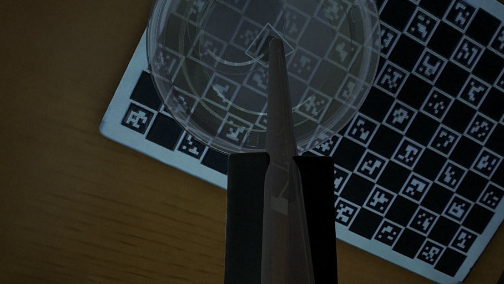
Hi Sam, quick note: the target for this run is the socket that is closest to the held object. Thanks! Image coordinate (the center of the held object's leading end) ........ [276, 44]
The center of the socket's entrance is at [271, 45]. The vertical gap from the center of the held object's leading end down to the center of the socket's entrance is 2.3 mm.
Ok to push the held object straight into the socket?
No. Tilt the held object's rear end 9 degrees right, pivoting on its leading end. Shift the held object 1.9 mm left. Then guide it straight in.
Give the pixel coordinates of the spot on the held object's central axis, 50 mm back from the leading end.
[277, 67]
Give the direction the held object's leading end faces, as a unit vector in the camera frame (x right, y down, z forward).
[0.00, -0.31, 0.95]
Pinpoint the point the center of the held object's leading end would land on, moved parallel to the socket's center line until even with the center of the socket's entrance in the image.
[275, 44]
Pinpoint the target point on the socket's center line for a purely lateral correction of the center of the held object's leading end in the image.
[272, 46]
